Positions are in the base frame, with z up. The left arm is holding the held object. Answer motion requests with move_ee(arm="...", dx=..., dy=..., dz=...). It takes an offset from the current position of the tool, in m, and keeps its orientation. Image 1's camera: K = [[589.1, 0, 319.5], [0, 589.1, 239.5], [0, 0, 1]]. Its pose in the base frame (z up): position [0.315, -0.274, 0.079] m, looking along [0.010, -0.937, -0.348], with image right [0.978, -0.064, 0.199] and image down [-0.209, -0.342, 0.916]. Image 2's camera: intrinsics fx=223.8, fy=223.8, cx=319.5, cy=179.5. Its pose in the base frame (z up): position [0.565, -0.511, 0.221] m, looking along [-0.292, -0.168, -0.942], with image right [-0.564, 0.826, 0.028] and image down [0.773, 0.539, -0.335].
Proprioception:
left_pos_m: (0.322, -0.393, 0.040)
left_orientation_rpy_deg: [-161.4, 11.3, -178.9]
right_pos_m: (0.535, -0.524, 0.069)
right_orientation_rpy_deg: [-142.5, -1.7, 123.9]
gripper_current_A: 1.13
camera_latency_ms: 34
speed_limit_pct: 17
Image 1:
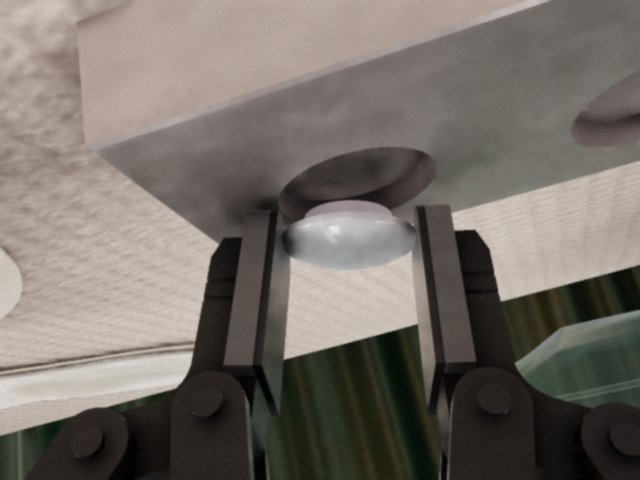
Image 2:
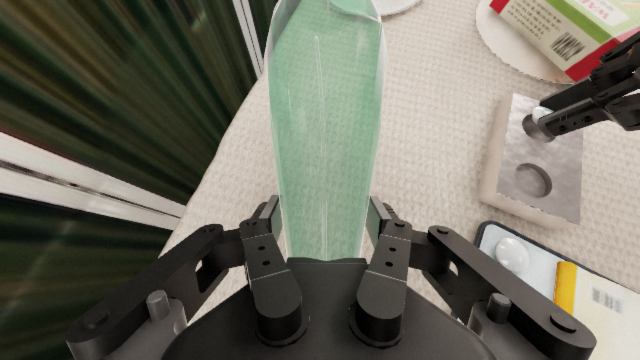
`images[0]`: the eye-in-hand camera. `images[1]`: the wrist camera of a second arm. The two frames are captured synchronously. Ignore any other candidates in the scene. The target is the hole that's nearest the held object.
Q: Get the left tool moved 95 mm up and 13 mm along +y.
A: move_ee(arm="left", dx=0.000, dy=0.013, dz=0.095)
